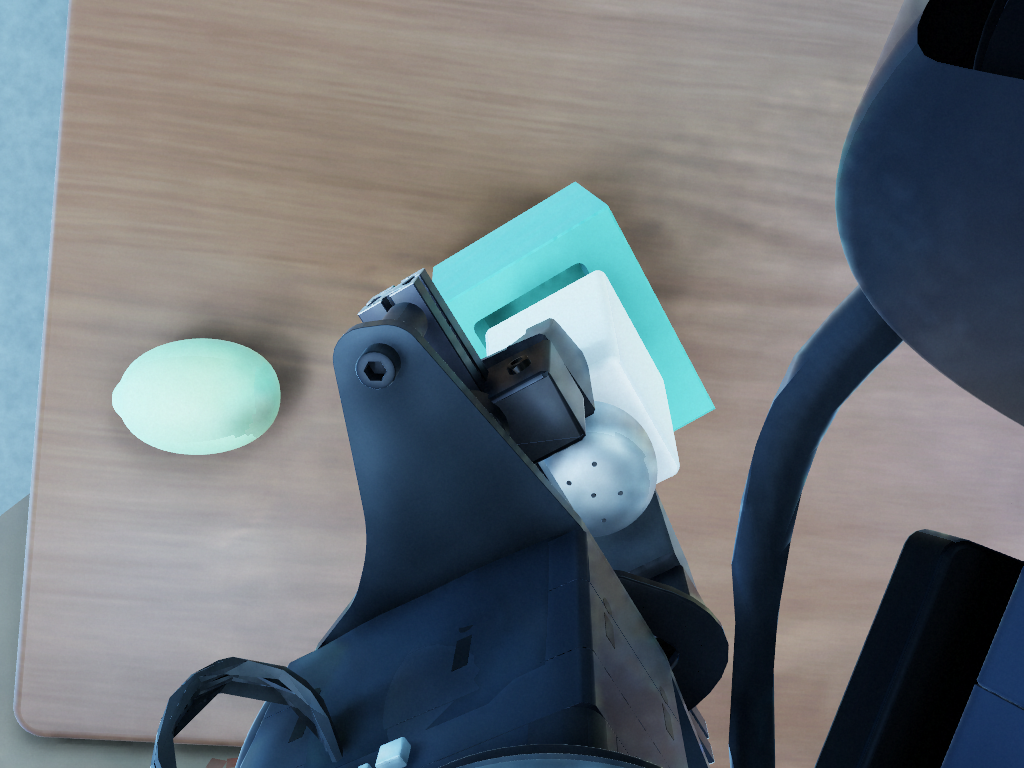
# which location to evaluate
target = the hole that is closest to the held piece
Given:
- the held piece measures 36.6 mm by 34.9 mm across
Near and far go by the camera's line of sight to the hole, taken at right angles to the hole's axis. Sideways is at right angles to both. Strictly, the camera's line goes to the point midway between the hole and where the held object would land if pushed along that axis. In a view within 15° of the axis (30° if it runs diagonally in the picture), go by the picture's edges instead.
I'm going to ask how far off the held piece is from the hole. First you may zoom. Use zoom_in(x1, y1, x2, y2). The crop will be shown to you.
zoom_in(390, 200, 750, 560)
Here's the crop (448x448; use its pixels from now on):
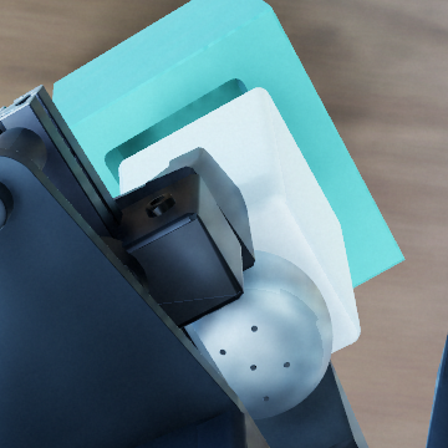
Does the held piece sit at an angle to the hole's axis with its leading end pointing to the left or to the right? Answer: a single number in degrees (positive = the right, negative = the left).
6.0
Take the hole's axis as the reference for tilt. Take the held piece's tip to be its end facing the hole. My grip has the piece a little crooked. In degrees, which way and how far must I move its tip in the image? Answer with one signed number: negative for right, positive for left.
6.0°
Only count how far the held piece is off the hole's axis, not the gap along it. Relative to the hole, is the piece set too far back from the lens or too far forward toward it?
Too far forward toward the lens, 1.9 mm.
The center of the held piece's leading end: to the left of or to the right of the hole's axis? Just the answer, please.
right
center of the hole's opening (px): [209, 183]
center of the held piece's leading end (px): [230, 196]
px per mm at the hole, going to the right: 4.4
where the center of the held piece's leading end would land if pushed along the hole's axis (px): [218, 171]
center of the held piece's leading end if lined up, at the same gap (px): [220, 209]
